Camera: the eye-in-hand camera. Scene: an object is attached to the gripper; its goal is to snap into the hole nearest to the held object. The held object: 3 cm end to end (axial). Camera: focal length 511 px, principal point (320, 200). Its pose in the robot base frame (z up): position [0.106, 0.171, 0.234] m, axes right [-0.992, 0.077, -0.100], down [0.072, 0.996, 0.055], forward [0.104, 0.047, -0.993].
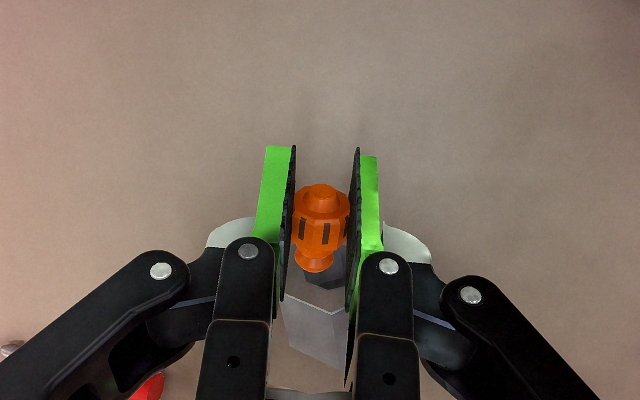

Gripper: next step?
Swing the object's rear end 12 degrees left and 2 degrees away from the camera, pivoting on its leading end. Move the object 7.0 mm right and 7.5 mm away from the camera. Then push it straight in.
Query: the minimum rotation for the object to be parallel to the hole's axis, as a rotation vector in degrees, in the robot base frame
[1, 7, 11]
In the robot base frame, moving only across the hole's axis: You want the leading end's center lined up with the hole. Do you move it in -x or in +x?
-x
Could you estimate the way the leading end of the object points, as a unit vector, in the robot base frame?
[0.22, 0.82, -0.53]
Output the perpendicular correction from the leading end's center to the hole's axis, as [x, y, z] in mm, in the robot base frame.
[-5.9, -4.5, -7.1]
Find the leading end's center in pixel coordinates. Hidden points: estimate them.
(313, 262)
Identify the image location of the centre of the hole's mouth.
(334, 265)
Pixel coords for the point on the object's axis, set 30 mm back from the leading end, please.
(322, 190)
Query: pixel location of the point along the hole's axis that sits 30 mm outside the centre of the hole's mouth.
(324, 198)
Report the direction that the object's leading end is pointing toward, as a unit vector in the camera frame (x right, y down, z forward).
[-0.10, 0.80, 0.59]
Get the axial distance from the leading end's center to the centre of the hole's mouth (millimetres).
9.7 mm
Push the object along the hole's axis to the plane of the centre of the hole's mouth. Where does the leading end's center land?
(316, 283)
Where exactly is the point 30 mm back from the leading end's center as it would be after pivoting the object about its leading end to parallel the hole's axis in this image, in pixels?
(300, 189)
